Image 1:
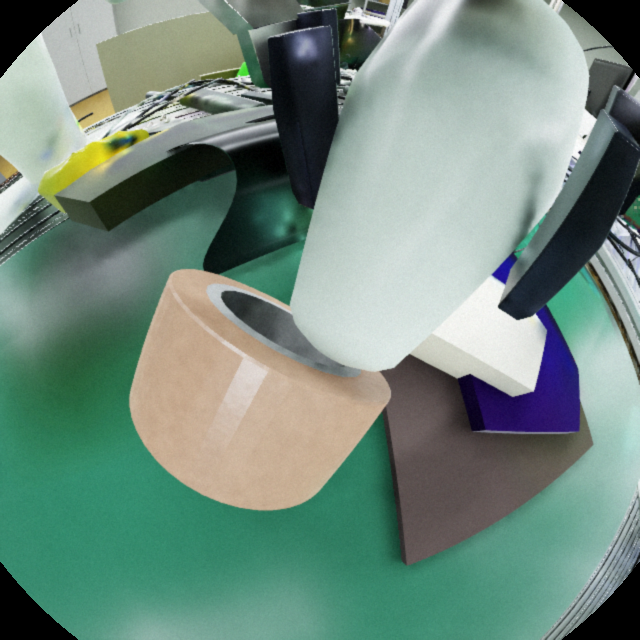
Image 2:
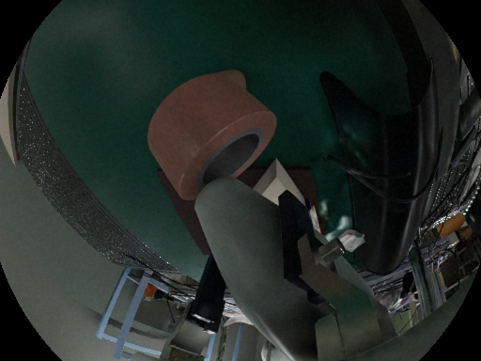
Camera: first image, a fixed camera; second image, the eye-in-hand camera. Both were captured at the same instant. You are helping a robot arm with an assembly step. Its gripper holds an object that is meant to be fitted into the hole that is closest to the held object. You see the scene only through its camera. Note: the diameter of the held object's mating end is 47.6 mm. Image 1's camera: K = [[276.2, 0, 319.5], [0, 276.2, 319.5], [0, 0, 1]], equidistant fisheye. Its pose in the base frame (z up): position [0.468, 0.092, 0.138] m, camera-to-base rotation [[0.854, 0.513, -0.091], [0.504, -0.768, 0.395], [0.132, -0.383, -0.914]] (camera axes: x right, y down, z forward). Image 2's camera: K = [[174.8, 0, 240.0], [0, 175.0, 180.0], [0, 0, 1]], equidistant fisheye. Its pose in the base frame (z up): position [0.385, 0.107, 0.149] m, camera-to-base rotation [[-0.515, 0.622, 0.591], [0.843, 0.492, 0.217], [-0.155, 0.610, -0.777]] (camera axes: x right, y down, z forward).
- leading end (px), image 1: (329, 354)
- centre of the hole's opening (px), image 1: (286, 325)
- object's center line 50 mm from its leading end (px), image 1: (418, 205)
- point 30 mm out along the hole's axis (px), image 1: (330, 248)
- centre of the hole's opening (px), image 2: (232, 161)
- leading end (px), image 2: (209, 185)
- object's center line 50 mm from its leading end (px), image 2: (256, 244)
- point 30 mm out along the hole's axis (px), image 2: (261, 194)
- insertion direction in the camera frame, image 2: [-0.64, -0.74, 0.22]
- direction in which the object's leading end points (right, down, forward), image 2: [-0.63, -0.75, 0.22]
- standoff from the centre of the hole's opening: 2.6 mm
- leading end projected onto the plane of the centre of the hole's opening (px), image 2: (207, 182)
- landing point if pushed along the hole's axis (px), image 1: (324, 361)
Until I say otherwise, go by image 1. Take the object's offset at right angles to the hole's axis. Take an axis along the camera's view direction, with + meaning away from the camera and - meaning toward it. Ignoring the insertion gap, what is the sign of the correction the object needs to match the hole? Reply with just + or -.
+
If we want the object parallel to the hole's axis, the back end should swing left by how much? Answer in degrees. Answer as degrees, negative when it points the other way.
1
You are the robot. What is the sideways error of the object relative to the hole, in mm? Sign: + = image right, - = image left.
+16.1 mm
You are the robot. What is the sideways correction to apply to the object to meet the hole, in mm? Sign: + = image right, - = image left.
-16.1 mm
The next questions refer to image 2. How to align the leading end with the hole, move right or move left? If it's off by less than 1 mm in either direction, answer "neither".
right
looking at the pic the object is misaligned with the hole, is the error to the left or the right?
to the left
